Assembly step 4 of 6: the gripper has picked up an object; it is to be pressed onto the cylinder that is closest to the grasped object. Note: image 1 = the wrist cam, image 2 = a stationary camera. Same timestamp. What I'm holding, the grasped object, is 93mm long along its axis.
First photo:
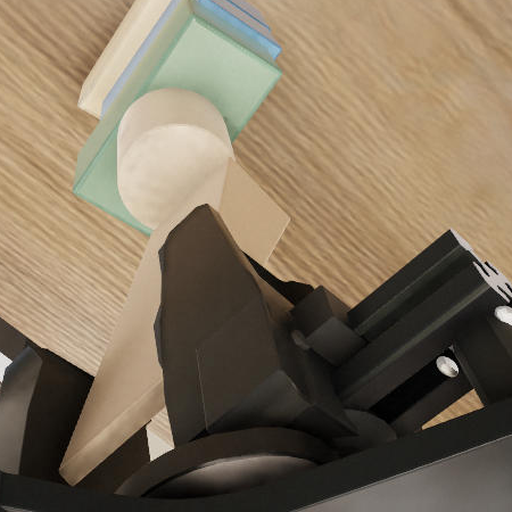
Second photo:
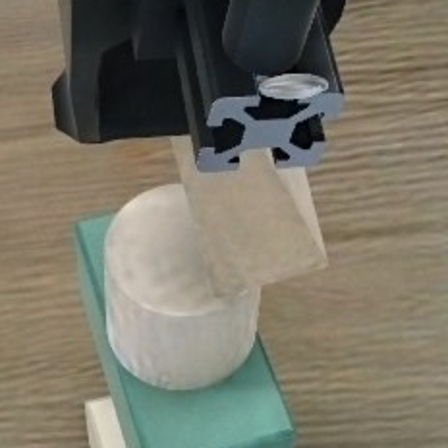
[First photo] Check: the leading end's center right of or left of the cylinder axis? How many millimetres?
right, 7.6 mm
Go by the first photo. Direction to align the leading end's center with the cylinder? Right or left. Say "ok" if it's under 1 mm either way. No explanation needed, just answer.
left
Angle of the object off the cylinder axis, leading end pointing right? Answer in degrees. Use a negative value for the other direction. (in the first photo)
+12
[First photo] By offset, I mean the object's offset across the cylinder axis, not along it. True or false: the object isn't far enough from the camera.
False
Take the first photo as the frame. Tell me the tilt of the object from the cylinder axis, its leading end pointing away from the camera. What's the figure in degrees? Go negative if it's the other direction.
+11
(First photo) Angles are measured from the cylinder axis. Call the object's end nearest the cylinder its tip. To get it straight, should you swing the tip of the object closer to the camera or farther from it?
closer
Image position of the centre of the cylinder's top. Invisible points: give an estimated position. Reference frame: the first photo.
[178, 181]
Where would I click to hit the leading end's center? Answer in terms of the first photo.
[217, 222]
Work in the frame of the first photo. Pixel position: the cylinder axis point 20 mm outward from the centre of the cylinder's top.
[183, 215]
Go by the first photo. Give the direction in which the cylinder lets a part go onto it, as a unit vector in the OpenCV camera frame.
[-0.01, -0.38, 0.92]
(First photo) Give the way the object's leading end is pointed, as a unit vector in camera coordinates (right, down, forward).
[0.23, -0.24, 0.94]
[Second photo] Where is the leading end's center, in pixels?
[253, 219]
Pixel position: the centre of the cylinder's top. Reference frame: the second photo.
[183, 245]
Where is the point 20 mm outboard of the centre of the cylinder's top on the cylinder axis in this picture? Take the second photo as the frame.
[186, 181]
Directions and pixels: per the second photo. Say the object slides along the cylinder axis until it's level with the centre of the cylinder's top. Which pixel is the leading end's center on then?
[250, 237]
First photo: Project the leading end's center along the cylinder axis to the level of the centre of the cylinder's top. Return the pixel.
[215, 211]
